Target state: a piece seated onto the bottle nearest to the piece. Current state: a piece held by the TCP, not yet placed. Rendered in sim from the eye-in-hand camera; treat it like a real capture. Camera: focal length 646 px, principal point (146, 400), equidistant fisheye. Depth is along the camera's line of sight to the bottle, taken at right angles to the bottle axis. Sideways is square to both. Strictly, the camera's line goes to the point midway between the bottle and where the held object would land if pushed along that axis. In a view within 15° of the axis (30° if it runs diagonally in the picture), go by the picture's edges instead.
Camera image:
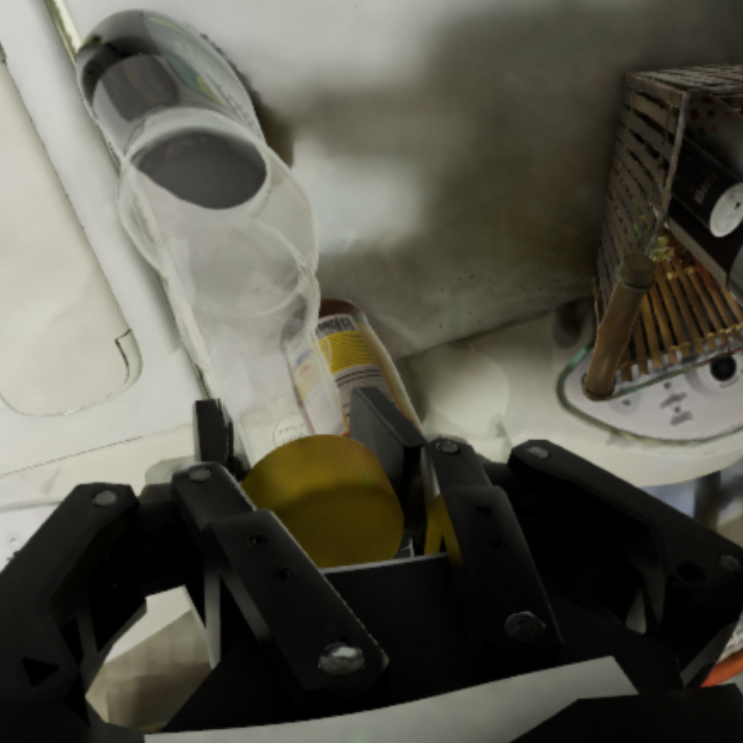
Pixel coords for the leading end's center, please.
(311, 497)
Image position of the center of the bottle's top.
(286, 423)
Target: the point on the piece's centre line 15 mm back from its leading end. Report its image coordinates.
(327, 541)
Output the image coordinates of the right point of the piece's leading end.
(383, 471)
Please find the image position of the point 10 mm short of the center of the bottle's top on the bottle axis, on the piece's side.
(297, 457)
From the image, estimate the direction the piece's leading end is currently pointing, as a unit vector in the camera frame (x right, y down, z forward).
[-0.02, -0.51, 0.86]
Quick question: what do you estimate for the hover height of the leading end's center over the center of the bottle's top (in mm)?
17 mm
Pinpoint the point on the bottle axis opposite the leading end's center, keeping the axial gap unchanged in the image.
(305, 483)
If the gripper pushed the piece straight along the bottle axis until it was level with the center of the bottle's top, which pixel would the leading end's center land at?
(292, 438)
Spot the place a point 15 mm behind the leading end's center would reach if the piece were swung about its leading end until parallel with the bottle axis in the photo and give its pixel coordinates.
(328, 553)
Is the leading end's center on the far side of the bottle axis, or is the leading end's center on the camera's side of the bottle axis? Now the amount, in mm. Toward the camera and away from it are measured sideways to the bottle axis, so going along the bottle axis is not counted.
far side, 6 mm
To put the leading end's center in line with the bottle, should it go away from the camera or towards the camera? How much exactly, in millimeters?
towards, 6 mm
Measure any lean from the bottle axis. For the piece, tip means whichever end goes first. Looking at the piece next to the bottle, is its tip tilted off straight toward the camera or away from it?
Its tip is tilted off away from the camera.
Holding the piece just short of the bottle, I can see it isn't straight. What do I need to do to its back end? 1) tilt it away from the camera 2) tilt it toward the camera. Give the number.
1
